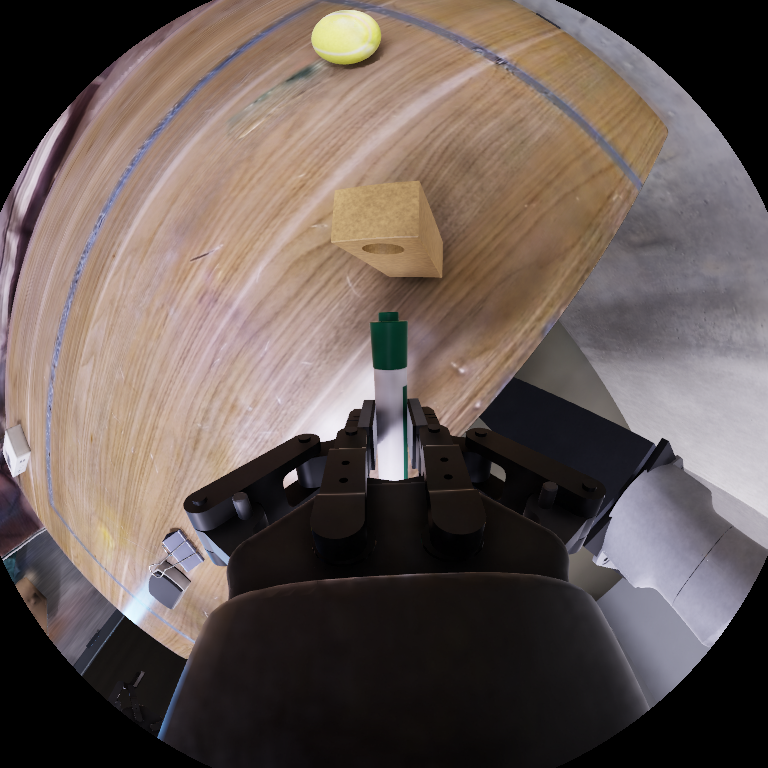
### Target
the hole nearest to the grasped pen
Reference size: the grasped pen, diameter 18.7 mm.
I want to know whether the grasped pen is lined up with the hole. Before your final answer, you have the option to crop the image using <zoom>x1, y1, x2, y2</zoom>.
<zoom>270, 170, 560, 460</zoom>
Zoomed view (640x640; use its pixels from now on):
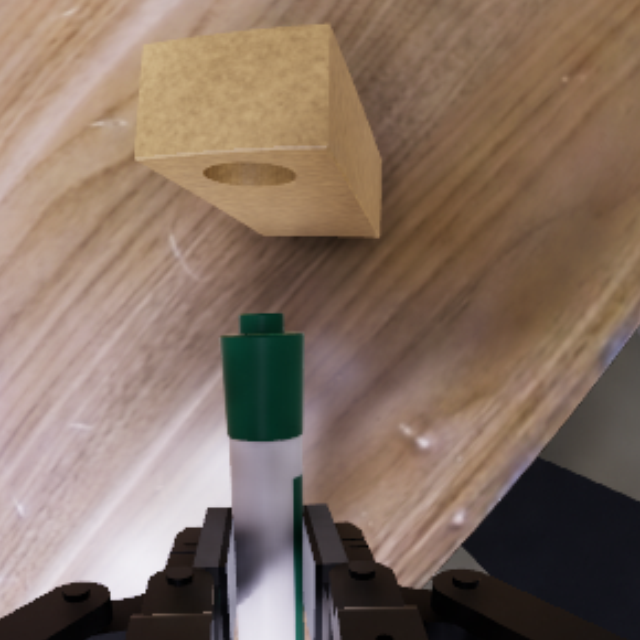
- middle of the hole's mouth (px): (249, 174)
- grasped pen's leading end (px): (261, 313)
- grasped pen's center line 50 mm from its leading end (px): (268, 530)
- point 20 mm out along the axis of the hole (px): (246, 261)
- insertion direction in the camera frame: [0.04, -0.98, -0.20]
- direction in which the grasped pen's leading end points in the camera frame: [-0.04, -0.97, -0.25]
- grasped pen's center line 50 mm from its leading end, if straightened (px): (252, 533)
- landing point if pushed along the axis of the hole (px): (266, 175)
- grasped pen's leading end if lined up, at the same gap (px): (244, 312)
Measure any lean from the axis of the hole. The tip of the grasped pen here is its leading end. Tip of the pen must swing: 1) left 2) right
2
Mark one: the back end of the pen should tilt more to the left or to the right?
left
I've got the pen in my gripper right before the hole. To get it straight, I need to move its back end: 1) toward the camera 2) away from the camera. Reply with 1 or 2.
1
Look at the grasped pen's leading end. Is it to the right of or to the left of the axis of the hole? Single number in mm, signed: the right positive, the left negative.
3.7
